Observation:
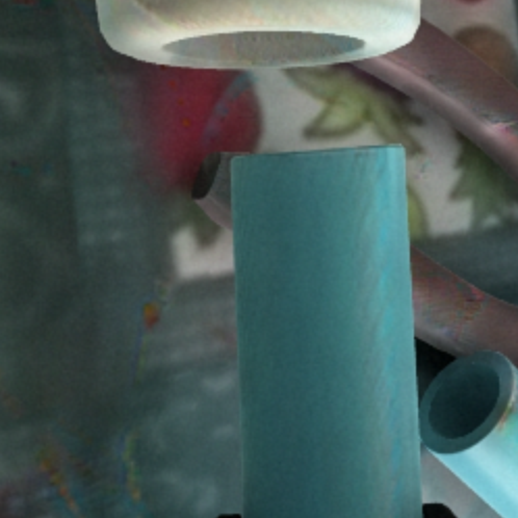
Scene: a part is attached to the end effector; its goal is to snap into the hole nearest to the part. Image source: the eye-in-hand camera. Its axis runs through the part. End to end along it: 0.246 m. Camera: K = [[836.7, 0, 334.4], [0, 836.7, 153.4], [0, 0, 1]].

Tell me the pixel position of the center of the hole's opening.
x=264, y=48
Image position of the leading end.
x=317, y=146
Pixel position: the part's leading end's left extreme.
x=229, y=150
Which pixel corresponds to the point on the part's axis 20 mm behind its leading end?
x=324, y=314
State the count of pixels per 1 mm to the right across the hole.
8.9
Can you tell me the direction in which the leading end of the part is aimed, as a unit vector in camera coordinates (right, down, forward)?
[-0.04, -1.00, 0.05]
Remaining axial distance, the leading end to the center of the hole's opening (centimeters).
1.09 cm
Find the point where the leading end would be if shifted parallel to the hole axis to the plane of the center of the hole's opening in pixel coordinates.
x=313, y=56
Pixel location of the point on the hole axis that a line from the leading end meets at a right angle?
x=268, y=145
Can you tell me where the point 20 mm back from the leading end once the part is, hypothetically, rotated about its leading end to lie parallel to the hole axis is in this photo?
x=324, y=313
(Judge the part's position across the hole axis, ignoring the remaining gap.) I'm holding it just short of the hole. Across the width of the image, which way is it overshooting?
To the right.
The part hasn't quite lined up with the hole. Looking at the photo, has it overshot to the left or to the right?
It has overshot to the right.
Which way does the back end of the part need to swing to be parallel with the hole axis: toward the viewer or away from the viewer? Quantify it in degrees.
1 degree away
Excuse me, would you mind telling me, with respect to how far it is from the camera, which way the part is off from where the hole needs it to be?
Too far from the camera
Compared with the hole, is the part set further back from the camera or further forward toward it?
Further back
